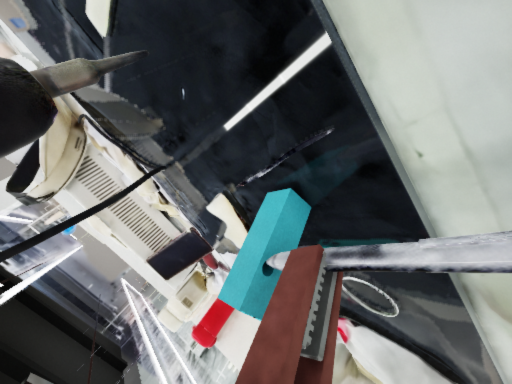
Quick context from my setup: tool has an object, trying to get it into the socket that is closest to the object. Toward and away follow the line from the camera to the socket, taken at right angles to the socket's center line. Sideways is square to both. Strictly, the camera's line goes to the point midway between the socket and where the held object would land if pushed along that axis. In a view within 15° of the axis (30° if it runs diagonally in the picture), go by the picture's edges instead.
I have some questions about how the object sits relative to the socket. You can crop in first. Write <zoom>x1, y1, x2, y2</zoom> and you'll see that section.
<zoom>220, 210, 320, 310</zoom>
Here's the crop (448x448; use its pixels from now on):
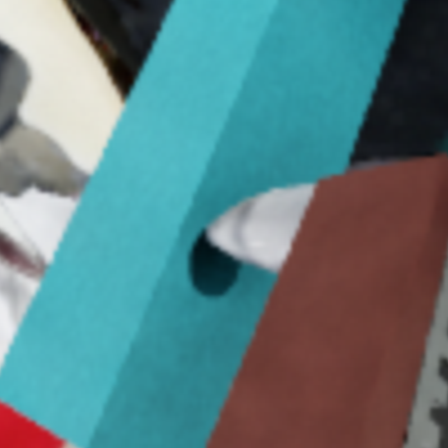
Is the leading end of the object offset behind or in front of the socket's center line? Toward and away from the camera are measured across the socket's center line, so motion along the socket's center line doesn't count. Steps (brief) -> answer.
Leading end at (210, 232), socket at (216, 258)
Gap along the axis ≈ 2.7 mm
Pushed straight in, it lands at (199, 230)
Its miss has a component of 22.2 px toward the viewer
Scale that way ≈ 5.1 px/mm
Offset = 22.2 / 5.1 = 4.4 mm
Final answer: In front
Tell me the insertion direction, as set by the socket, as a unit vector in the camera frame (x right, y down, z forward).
[-0.58, 0.13, 0.80]
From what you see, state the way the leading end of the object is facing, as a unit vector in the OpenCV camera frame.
[-0.58, 0.28, 0.77]
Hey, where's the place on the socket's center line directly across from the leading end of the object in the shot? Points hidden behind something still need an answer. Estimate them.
(227, 261)
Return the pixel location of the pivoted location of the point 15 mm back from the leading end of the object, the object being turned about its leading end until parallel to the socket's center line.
(278, 247)
